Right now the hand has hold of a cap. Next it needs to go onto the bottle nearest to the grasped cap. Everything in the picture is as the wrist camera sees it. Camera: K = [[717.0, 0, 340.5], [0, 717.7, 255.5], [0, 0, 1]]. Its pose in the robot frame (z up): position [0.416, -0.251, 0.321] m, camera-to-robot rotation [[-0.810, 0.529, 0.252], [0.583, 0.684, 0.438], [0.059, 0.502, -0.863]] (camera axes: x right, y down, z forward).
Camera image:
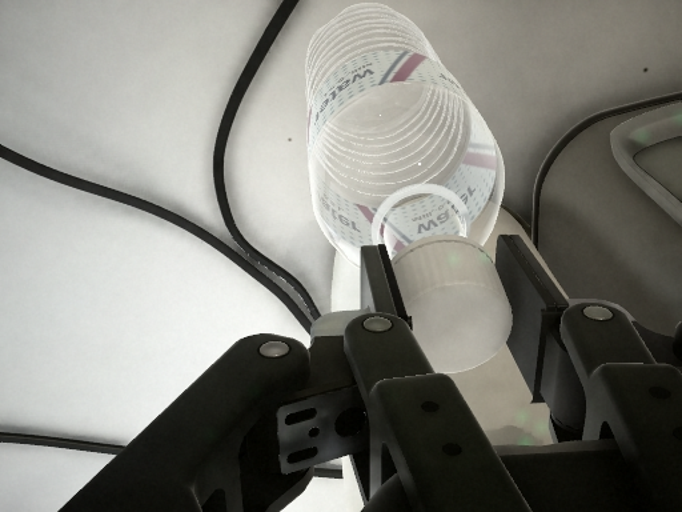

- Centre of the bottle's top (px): [430, 260]
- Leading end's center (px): [438, 281]
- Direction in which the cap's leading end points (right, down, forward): [-0.07, -0.58, 0.81]
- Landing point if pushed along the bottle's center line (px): [425, 243]
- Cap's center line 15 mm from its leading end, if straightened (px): [450, 317]
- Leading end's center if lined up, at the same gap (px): [443, 299]
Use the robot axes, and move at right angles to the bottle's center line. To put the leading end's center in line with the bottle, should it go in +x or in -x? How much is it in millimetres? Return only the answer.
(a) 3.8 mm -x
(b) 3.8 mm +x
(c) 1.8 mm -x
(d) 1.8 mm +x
d
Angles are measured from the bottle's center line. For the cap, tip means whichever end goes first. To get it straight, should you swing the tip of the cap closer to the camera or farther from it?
farther
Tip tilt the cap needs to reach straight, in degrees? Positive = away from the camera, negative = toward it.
+5°
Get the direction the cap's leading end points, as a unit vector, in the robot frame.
[-0.04, -0.08, -1.00]
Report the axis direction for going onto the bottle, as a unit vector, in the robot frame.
[0.00, 0.00, -1.00]
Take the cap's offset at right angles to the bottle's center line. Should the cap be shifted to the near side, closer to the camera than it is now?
No
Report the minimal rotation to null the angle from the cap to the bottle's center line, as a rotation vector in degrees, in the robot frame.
[5, -2, 0]
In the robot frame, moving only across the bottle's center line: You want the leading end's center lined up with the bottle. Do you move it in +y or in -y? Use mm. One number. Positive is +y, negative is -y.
5.2
